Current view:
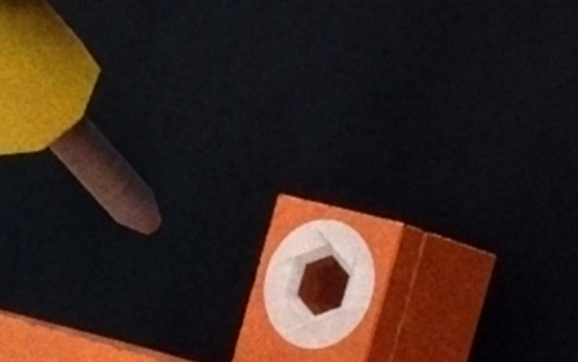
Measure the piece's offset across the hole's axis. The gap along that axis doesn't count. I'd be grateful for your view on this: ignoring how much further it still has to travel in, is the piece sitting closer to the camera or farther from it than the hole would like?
farther
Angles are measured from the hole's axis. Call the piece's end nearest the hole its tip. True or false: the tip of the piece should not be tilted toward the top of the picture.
False
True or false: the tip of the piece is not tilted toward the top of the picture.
True
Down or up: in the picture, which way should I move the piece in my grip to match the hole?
down
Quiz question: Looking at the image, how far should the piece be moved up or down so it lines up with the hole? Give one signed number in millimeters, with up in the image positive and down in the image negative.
-0.6 mm
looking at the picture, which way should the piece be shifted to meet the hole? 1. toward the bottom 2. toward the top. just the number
1
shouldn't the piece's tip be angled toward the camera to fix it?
no
